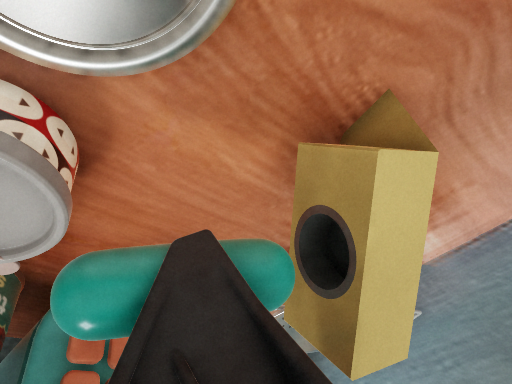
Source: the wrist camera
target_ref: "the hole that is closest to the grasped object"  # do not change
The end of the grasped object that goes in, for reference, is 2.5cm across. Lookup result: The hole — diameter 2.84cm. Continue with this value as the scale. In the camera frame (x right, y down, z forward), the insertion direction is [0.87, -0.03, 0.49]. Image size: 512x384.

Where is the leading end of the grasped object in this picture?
[290, 271]
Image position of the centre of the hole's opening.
[321, 251]
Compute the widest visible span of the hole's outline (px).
77
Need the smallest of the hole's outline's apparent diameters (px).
49
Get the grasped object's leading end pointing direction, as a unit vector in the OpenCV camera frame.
[0.93, -0.03, 0.35]
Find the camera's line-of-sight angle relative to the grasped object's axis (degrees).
64
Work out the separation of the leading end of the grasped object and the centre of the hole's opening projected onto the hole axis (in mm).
15
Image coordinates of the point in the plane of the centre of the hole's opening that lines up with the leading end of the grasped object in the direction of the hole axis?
[325, 265]
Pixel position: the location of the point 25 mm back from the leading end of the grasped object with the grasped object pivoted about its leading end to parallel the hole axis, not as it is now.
[225, 282]
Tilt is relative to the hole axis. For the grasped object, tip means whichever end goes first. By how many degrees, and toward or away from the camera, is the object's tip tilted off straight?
8 degrees, toward the camera.
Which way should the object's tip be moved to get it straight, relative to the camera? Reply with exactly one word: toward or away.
away
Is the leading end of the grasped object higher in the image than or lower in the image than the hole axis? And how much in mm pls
5 mm lower
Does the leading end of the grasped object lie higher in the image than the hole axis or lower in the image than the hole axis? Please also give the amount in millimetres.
5 mm lower
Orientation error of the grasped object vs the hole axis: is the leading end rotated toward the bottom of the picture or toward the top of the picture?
Down
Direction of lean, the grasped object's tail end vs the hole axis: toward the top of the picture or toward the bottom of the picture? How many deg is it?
2° up
